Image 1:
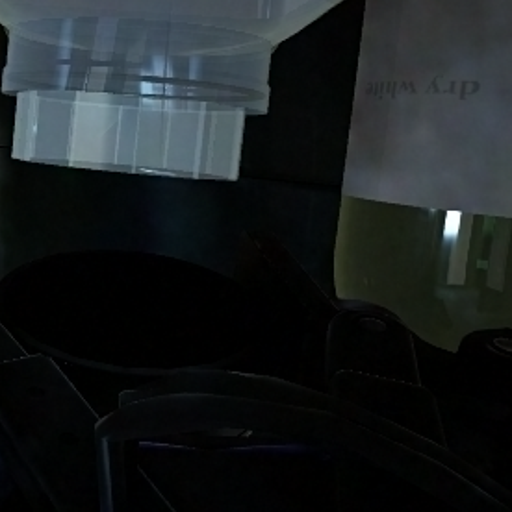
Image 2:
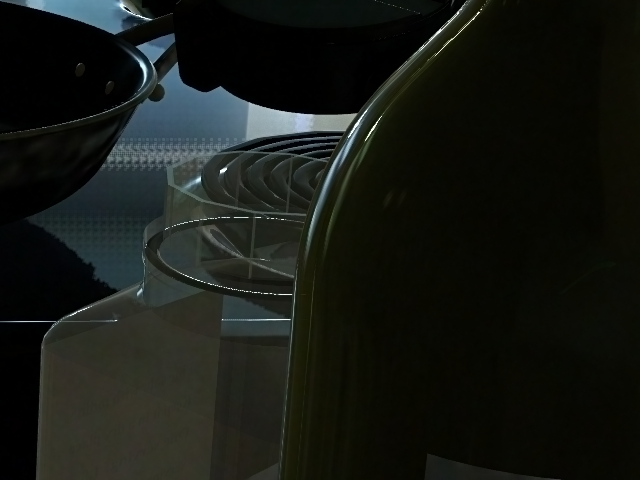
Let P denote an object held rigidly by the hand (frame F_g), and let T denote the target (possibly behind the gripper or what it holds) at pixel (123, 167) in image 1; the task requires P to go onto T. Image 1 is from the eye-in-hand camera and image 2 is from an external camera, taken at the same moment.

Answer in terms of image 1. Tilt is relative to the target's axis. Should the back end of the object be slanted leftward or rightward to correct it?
It should be slanted leftward.
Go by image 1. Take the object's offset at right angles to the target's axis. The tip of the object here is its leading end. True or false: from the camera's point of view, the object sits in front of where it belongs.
True
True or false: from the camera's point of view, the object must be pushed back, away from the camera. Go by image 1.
True
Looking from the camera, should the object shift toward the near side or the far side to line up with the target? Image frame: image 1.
Far side
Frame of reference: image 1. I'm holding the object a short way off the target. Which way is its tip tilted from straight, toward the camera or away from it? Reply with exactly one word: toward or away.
toward
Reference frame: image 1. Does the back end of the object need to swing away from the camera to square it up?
No
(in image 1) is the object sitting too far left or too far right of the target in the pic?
too far right
